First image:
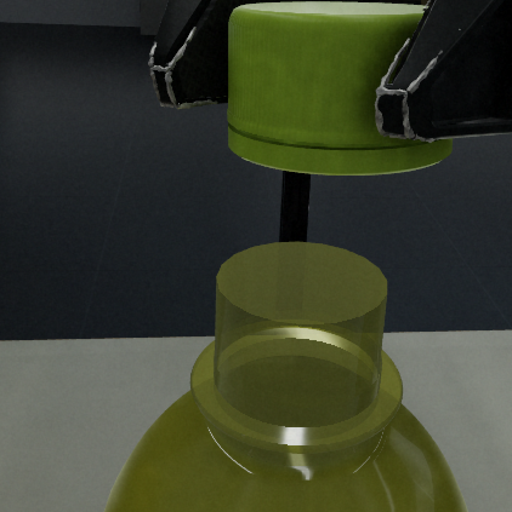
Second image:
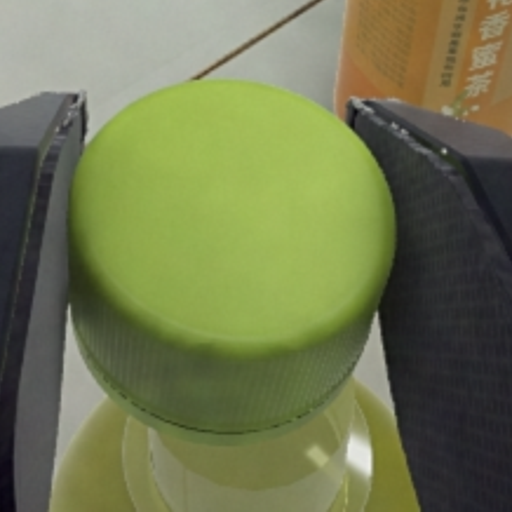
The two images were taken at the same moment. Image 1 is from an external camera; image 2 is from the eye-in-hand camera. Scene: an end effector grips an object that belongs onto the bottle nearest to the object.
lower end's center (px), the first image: [339, 146]
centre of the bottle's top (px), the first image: [302, 278]
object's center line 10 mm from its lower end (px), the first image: [341, 71]
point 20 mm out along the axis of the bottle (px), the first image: [310, 144]
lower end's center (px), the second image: [217, 300]
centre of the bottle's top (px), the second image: [249, 383]
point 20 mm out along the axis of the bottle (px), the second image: [251, 287]
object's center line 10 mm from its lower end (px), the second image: [225, 246]
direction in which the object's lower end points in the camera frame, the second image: [-0.03, 0.69, 0.72]
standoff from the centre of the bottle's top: 20 mm
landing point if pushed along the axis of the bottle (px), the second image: [219, 396]
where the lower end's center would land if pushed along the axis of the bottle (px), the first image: [329, 281]
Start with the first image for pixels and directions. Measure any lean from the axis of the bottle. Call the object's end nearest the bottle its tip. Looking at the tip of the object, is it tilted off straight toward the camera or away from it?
Toward
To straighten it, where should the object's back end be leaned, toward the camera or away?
It should be leaned toward the camera.
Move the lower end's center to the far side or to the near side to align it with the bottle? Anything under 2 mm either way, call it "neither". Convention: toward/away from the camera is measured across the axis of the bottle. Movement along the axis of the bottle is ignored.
neither
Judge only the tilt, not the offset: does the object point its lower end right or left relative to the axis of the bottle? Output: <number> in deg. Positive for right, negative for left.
3
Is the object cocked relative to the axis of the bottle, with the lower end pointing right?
yes
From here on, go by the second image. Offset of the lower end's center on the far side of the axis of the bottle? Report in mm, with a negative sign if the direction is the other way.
-2
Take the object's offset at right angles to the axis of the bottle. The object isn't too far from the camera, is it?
No, it isn't.
